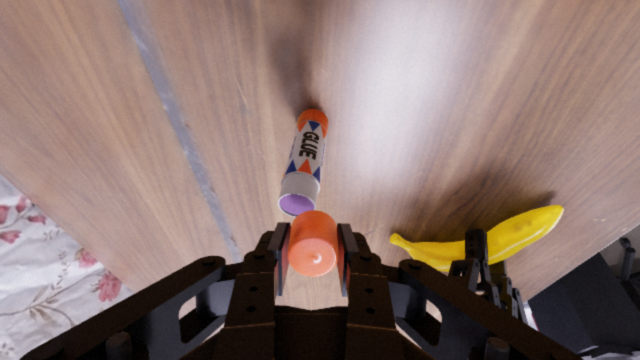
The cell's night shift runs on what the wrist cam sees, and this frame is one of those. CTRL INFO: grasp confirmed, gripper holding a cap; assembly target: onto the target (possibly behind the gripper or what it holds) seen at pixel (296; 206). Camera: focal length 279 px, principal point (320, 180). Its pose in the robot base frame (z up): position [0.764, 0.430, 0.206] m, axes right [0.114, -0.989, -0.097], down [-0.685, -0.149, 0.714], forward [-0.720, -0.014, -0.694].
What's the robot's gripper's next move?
Tilt the cap's tail end 2 deg to the left and 22 deg further from the camera, pivoting on its leading end. Shift the cap 12.9 mm to the left and 3.4 mm further from the camera. Then push it straight on.

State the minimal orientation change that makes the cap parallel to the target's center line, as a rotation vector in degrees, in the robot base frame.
[-3, -22, 0]

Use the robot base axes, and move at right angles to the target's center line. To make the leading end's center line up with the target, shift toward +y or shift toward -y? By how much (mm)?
+y, 13.0 mm

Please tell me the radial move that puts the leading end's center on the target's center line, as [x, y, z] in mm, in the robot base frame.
[-3.1, 13.0, 0.0]
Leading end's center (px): (313, 230)
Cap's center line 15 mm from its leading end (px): (313, 245)
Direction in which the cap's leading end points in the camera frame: [0.00, -0.41, 0.91]
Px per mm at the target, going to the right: 1.6
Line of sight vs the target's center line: 52 deg
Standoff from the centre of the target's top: 18.1 mm
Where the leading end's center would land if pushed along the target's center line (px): (317, 206)
